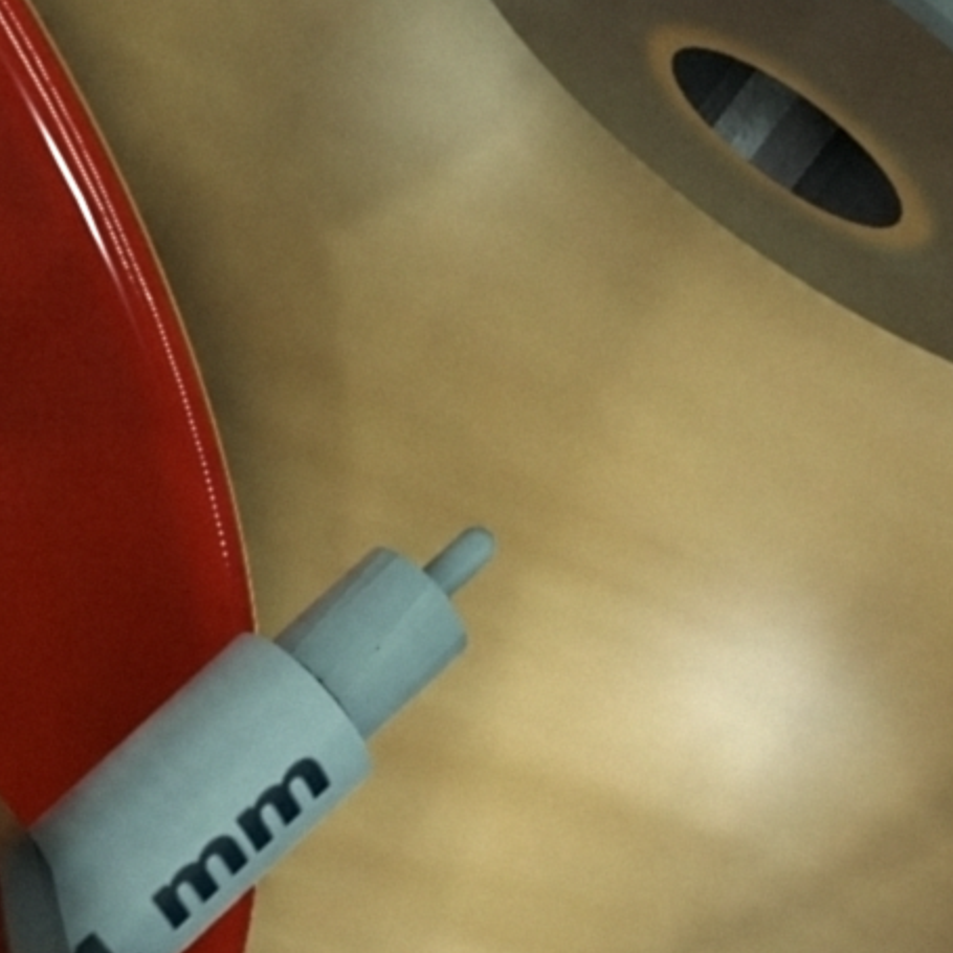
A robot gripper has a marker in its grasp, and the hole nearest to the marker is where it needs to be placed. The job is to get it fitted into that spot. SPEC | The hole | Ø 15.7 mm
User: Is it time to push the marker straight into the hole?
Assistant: No. Tilt the marker's tail end 9° to the right and 23° further from the camera, pivoting on its leading end. Move the marker 5.8 mm nearer to the camera. Then slide it straight in.

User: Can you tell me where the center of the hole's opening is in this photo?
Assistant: [784, 140]

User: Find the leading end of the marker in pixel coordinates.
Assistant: [489, 533]

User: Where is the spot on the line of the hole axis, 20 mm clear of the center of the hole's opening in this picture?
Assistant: [555, 441]

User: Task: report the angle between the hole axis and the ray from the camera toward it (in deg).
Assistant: 75°

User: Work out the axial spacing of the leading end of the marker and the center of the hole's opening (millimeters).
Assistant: 26.2 mm

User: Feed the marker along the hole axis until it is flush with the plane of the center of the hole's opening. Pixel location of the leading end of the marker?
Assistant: [769, 166]

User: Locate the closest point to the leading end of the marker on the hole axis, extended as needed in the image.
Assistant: [488, 528]
